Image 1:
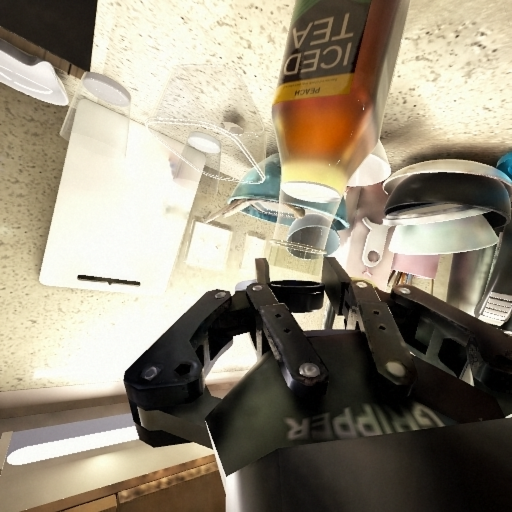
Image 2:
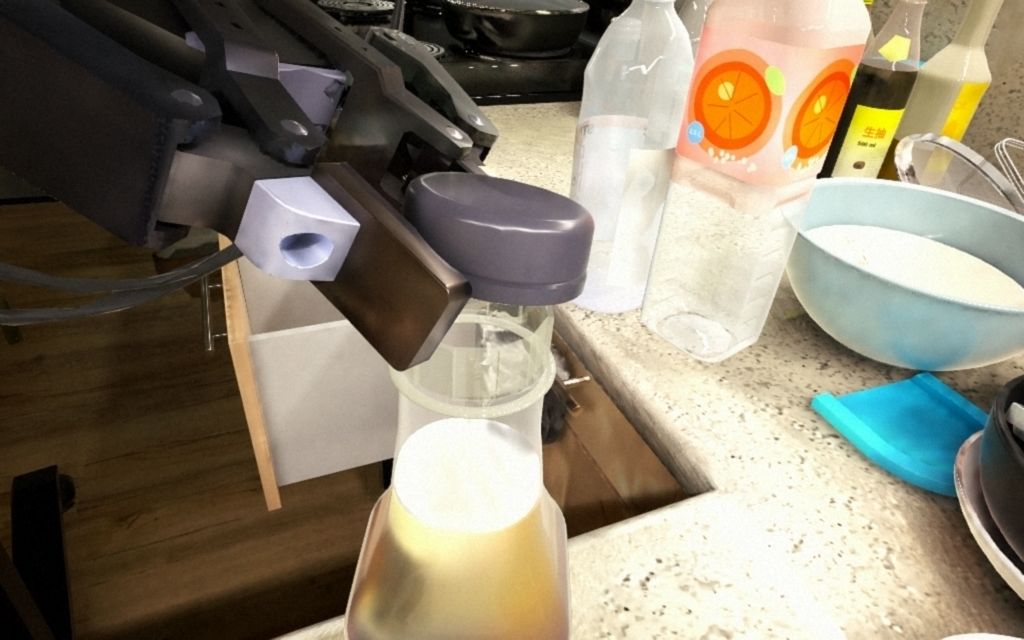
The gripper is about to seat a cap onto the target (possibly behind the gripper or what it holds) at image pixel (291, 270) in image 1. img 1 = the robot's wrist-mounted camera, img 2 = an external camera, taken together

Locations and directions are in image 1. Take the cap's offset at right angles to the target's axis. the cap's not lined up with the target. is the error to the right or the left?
to the right
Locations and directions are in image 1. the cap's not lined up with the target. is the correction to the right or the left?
to the left
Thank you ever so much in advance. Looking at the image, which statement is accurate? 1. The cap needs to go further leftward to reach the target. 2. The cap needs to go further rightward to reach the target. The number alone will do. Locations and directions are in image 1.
1
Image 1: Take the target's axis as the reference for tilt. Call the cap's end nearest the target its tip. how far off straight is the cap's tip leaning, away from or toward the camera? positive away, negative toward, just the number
-2.9°
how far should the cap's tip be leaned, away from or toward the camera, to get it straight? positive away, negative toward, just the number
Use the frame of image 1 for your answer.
+2.9°
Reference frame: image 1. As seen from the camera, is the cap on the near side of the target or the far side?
far
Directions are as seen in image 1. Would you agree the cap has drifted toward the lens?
No
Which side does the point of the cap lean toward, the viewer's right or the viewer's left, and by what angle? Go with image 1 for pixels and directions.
The viewer's left, 12.2°
